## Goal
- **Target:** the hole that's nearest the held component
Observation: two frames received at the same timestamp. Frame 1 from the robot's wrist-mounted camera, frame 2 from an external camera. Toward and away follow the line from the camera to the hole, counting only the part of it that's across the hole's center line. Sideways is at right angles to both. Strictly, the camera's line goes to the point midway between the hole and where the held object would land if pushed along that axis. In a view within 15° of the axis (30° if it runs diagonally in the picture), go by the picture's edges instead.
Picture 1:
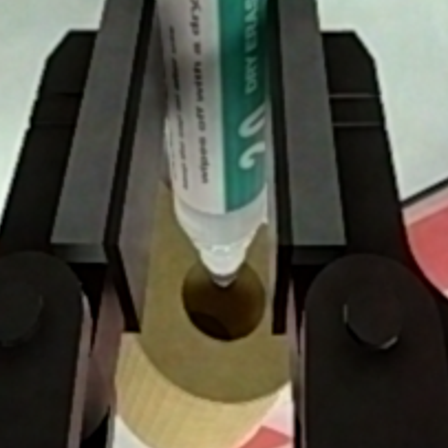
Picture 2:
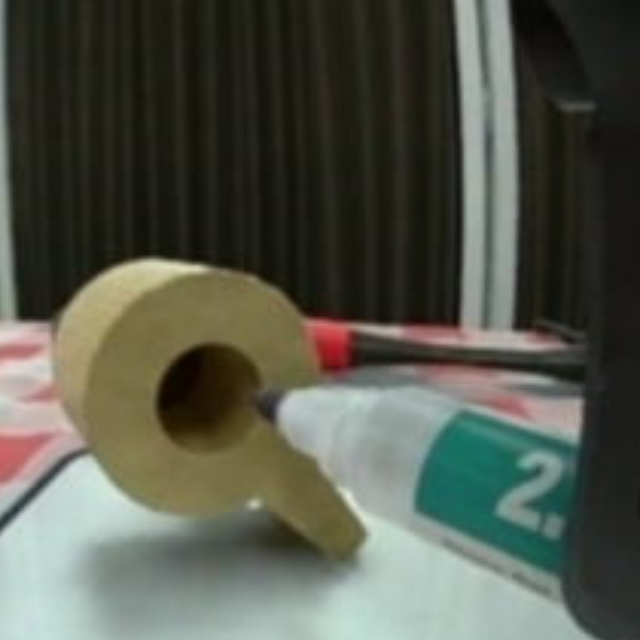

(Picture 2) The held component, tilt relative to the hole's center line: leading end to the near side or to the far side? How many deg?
13° to the near side
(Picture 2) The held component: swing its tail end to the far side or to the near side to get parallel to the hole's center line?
Near side
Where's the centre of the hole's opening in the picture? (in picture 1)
(224, 295)
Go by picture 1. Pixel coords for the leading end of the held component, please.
(224, 281)
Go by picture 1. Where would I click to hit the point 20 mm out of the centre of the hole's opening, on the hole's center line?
(247, 248)
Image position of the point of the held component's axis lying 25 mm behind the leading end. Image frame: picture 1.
(221, 208)
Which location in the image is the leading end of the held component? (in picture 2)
(254, 397)
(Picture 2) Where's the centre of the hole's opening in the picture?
(210, 399)
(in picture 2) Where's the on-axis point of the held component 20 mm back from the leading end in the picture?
(354, 436)
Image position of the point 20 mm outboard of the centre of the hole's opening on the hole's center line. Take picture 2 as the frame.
(265, 434)
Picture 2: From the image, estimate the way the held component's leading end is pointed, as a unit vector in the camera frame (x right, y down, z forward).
[-0.53, -0.26, 0.81]
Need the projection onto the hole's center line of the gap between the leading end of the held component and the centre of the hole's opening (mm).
11.2
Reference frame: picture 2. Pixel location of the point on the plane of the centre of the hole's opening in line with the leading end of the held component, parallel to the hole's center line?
(225, 381)
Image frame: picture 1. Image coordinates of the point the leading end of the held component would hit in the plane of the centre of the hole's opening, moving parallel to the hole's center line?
(212, 307)
